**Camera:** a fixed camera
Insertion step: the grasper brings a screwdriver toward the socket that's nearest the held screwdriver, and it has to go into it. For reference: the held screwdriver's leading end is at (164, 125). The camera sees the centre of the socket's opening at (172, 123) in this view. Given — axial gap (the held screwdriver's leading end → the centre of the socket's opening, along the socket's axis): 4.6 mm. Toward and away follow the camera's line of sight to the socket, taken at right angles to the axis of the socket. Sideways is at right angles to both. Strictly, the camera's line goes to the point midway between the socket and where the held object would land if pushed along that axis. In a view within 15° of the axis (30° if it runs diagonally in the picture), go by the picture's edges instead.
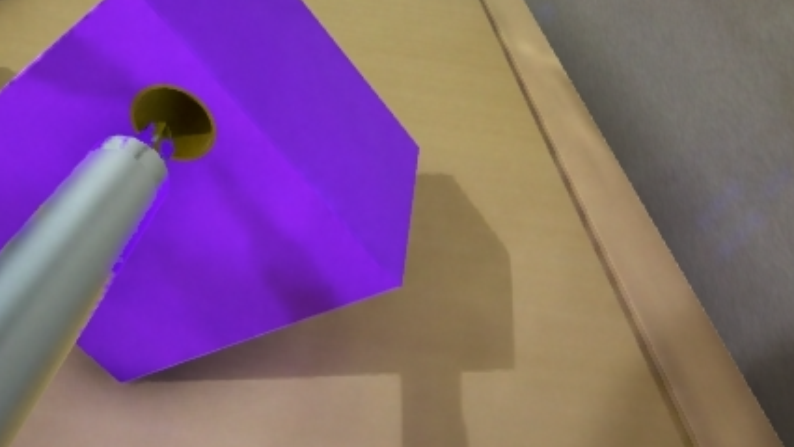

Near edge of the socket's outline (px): (190, 96)
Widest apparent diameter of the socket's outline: 83 px
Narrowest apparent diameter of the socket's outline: 62 px
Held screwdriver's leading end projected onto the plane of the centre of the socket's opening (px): (178, 105)
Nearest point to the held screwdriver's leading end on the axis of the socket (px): (159, 144)
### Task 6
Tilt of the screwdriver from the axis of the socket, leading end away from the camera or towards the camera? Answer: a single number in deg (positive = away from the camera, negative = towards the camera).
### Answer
+8
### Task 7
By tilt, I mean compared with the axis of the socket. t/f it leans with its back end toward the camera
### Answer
true
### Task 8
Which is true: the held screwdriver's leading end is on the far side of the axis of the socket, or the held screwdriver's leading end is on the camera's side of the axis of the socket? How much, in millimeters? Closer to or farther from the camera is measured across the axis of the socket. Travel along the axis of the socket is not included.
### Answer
Camera's side, 3 mm
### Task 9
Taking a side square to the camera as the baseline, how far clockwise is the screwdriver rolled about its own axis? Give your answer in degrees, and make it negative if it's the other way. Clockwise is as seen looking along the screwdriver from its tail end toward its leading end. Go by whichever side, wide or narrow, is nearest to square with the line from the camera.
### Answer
+14
